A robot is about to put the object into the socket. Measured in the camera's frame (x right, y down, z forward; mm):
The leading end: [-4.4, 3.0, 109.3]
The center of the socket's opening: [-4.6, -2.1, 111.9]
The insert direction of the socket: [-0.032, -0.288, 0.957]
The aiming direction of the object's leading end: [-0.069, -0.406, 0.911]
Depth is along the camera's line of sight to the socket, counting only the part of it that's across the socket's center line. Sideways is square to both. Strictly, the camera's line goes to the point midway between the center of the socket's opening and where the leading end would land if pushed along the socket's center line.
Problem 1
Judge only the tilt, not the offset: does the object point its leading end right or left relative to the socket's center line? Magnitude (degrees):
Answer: 2 degrees left

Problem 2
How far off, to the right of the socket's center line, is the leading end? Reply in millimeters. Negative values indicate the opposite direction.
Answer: 0

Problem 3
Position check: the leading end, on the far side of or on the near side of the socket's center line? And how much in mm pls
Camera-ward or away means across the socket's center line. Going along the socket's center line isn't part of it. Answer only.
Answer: 4 mm to the far side

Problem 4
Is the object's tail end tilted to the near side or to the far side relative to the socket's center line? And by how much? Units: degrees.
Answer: 7 degrees to the far side
